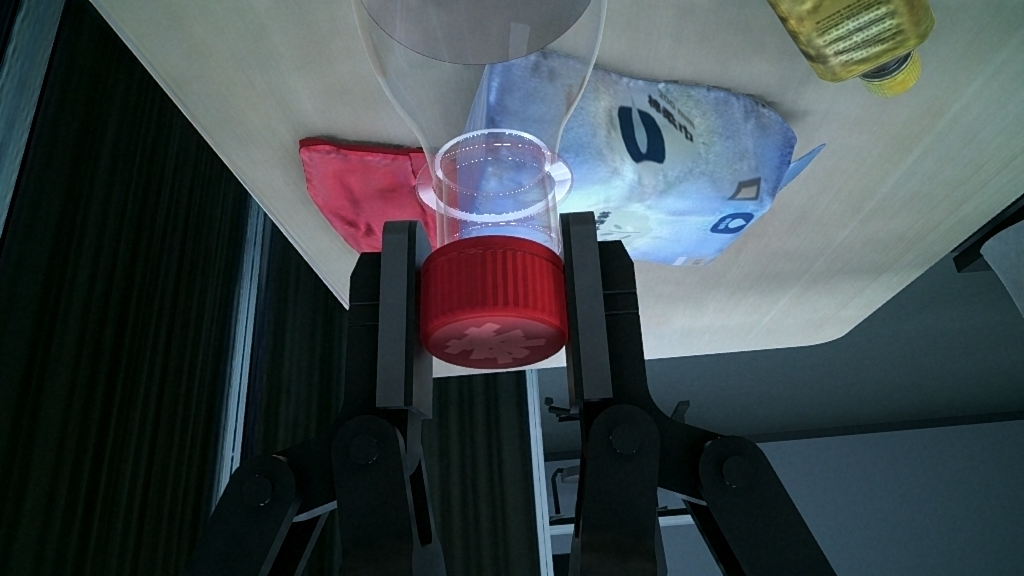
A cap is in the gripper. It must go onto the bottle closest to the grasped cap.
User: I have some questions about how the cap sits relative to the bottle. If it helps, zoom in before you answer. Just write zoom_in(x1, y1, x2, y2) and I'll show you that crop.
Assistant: zoom_in(380, 140, 640, 400)
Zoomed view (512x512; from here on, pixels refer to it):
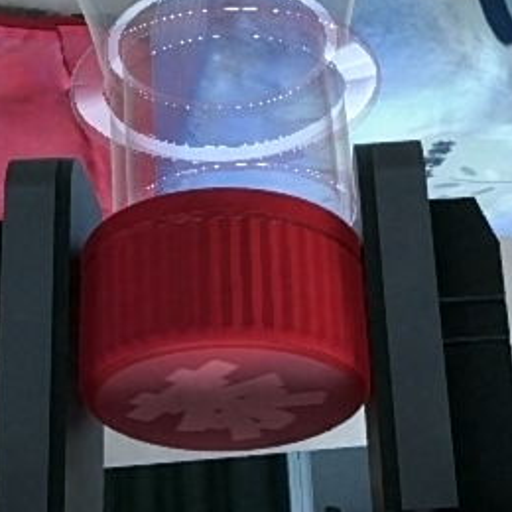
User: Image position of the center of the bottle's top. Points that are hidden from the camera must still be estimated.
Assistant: [236, 222]
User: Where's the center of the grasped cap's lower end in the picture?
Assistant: [222, 261]
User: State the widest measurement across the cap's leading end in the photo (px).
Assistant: 282
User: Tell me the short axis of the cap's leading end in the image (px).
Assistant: 138
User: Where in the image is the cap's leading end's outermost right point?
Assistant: [363, 257]
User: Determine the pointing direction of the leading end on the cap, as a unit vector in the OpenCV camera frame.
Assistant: [-0.03, -0.88, 0.47]
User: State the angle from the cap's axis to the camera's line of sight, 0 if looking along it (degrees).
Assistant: 61
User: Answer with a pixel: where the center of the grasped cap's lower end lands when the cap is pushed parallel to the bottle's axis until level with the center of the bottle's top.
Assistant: [221, 241]
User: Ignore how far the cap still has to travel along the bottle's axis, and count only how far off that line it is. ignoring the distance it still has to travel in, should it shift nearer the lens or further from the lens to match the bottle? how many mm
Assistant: nearer the lens, 4.3 mm
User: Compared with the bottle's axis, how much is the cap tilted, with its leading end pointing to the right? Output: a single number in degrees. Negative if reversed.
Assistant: 2
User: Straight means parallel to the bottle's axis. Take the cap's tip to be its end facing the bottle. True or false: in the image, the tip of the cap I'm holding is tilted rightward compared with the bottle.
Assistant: True
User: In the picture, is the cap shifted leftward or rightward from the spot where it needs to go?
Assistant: It's shifted leftward.
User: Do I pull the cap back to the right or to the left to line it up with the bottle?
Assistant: right
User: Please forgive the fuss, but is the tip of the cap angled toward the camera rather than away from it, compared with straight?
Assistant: No
